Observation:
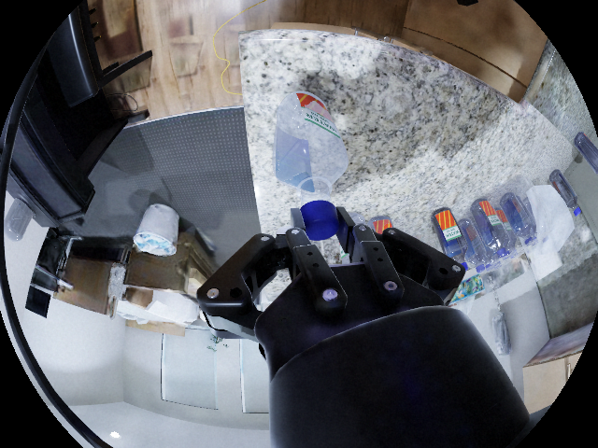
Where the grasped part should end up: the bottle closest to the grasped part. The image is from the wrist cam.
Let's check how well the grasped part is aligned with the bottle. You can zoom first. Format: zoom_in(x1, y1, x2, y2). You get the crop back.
zoom_in(270, 160, 370, 260)
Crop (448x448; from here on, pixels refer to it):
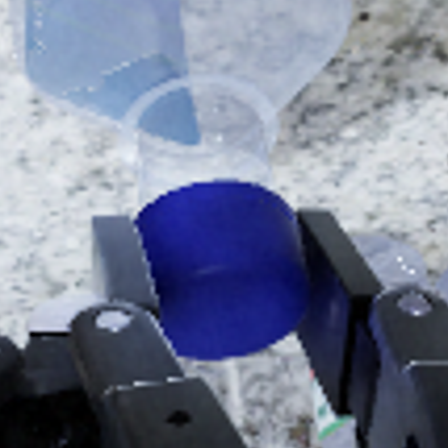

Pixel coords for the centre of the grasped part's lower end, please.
(211, 236)

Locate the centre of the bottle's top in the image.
(205, 194)

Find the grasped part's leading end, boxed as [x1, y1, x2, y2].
[125, 177, 296, 288]

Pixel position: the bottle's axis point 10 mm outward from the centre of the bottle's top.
(212, 237)

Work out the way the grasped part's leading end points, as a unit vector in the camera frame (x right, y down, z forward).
[-0.08, -0.79, 0.60]

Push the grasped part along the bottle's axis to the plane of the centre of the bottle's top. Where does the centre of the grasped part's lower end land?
(205, 200)

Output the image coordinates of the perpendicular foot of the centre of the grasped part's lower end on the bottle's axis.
(211, 229)

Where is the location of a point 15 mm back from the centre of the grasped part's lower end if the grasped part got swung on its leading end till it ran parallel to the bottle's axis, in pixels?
(221, 306)

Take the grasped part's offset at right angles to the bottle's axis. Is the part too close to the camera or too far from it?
Too far

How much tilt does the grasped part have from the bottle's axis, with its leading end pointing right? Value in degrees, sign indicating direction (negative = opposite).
-1
